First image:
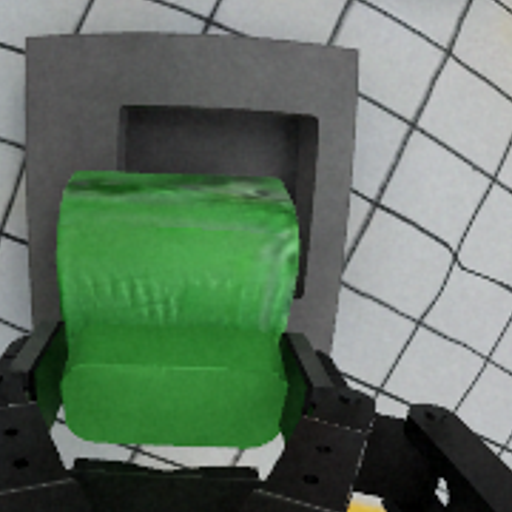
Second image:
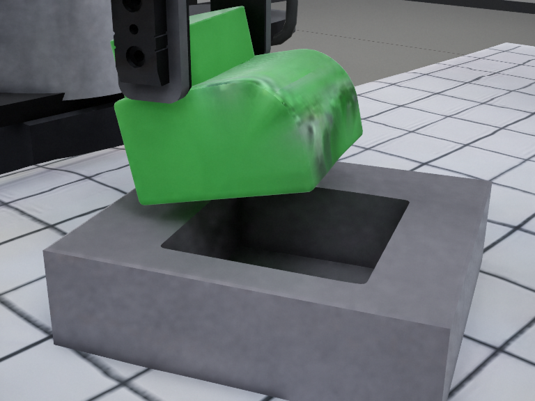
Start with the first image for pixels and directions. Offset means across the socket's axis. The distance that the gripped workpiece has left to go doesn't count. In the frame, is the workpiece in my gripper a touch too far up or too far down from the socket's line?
down

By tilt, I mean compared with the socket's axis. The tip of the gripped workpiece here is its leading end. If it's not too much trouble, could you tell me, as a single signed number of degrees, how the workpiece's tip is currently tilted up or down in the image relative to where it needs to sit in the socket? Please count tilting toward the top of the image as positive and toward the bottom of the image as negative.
+13°

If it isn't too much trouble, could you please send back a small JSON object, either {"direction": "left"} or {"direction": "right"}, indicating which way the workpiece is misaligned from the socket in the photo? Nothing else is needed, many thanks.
{"direction": "left"}
